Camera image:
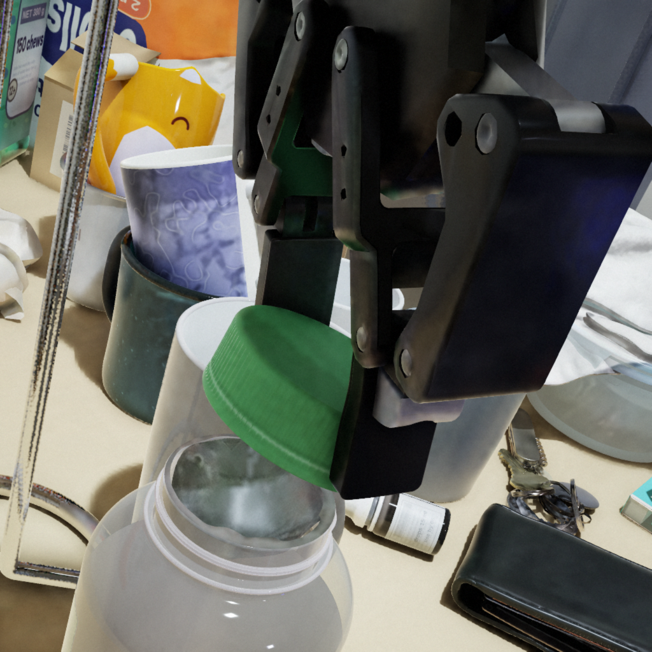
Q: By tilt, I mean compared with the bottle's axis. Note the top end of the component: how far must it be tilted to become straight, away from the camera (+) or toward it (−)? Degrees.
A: -8°
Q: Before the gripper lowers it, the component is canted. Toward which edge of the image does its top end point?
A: Right
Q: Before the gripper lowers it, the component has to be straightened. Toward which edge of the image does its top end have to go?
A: Left
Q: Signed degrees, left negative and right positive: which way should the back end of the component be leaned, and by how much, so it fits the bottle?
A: -12°
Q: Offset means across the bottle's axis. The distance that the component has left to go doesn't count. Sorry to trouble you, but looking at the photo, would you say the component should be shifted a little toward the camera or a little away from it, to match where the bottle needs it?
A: toward
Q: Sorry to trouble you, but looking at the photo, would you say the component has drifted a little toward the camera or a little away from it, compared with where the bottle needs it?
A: away
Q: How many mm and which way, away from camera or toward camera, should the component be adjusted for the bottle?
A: 2 mm toward the camera.
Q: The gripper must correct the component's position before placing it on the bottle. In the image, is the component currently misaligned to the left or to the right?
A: To the right
